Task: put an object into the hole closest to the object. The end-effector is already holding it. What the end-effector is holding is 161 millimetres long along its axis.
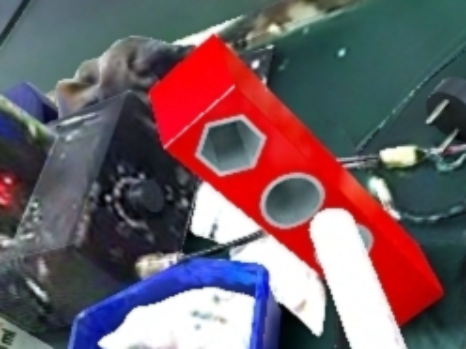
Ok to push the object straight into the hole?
Not yet. Shift the object 10.1 mm left and 4.6 mm to the far side. Then push it straight in.
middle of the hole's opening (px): (292, 201)
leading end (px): (329, 222)
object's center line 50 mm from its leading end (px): (366, 315)
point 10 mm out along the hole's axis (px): (298, 217)
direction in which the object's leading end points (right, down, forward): [-0.27, -0.72, 0.64]
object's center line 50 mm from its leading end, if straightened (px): (371, 315)
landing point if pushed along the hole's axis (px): (312, 183)
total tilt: 2.0°
